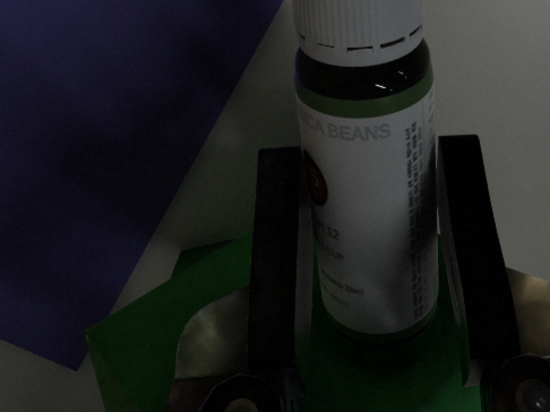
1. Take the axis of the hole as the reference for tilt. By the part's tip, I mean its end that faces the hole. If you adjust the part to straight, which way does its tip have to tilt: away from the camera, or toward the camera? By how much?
Away from the camera, 2.0 degrees

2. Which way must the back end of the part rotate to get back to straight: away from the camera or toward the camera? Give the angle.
Toward the camera, 2.0°

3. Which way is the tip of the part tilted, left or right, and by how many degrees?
Right, 5.0 degrees

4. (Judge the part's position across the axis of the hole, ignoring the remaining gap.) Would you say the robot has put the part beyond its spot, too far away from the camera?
No

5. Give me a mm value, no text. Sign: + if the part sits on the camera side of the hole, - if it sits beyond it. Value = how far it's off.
2
